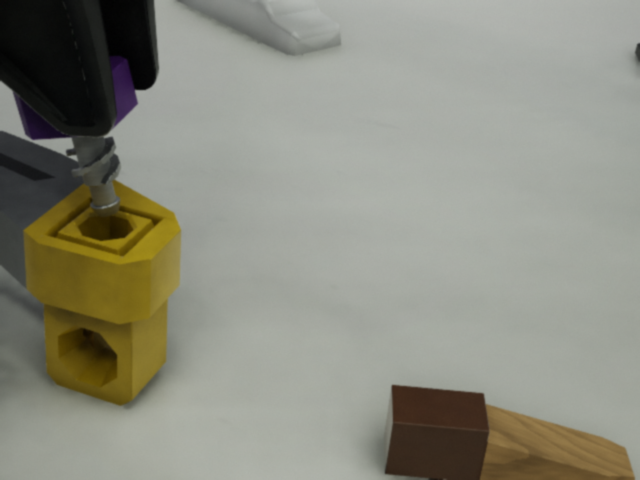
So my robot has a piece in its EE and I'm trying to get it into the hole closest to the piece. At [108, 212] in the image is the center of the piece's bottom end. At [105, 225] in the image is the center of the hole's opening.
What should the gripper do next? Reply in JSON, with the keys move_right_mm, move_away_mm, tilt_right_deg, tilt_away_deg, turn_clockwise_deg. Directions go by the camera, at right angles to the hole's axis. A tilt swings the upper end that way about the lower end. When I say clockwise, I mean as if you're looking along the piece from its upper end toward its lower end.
{"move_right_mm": -0.6, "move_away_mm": -2.7, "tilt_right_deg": 13, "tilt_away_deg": -6, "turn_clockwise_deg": 0}
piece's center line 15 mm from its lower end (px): [92, 153]
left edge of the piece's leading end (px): [94, 215]
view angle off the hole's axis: 60°
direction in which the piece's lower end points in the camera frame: [0.15, 0.88, 0.45]
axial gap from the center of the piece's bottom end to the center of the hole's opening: 1.8 mm
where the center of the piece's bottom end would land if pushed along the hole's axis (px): [108, 219]
